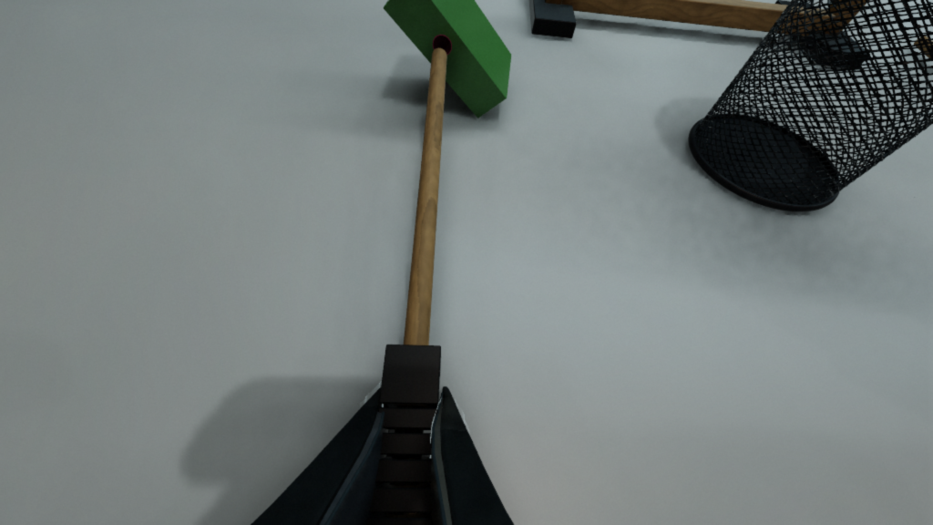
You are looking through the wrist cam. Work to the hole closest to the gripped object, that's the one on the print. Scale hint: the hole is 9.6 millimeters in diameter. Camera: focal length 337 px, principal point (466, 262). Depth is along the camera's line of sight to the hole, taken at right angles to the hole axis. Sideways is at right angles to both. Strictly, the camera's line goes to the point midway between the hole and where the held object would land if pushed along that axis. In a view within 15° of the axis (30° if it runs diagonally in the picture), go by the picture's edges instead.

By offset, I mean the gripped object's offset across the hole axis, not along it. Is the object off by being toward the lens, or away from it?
Away from the lens, 3 mm.
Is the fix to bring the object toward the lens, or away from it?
Toward the lens, 3 mm.
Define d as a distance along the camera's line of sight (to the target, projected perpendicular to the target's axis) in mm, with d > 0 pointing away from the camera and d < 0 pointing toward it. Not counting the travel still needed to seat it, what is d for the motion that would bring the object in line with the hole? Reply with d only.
-3
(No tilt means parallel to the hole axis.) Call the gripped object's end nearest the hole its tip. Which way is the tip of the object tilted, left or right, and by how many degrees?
Left, 8 degrees
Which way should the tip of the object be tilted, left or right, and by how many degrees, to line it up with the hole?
Right, 8 degrees
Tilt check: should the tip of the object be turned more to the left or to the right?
right
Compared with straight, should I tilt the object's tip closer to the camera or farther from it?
Farther from the camera.
